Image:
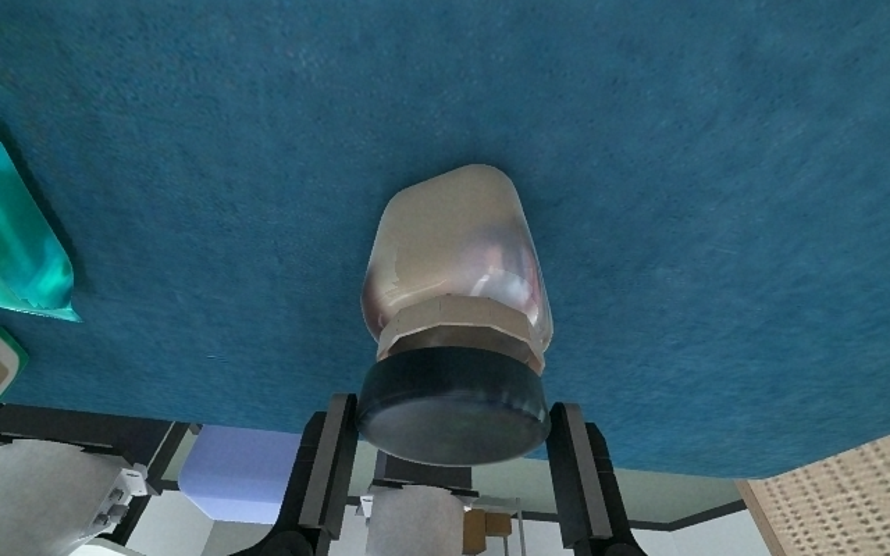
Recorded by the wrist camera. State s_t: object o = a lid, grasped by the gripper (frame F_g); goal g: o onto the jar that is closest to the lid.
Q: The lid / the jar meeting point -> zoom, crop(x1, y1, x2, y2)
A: crop(310, 250, 610, 550)
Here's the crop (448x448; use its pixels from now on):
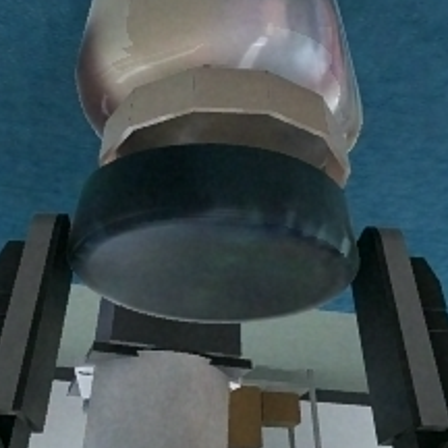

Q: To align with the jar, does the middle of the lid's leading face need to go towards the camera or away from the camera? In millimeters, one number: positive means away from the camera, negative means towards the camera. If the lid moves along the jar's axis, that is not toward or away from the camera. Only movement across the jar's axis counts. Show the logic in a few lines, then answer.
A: Leading end at x=212, y=220, jar at x=223, y=183
Gap along the axis ≈ 7.0 mm
Pushed straight on, it lands at x=212, y=194
Its miss has a component of 10.8 px away from the camera
Scale that way ≈ 2.06 px/mm
Offset = 10.8 / 2.06 = 5.2 mm
Answer: -5.2

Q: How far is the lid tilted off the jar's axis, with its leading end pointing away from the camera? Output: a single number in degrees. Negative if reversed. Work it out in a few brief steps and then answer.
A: If it were straight, the lid would be seen about 63° from end-on
It's seen about 64° from end-on
Its tail end leans 64 - 63 = 1° away from the camera, so its leading end points towards the camera
Answer: -1

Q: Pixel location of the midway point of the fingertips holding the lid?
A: x=215, y=237

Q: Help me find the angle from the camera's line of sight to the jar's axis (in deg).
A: 60

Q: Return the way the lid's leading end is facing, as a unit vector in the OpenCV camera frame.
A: [0.03, -0.72, 0.70]
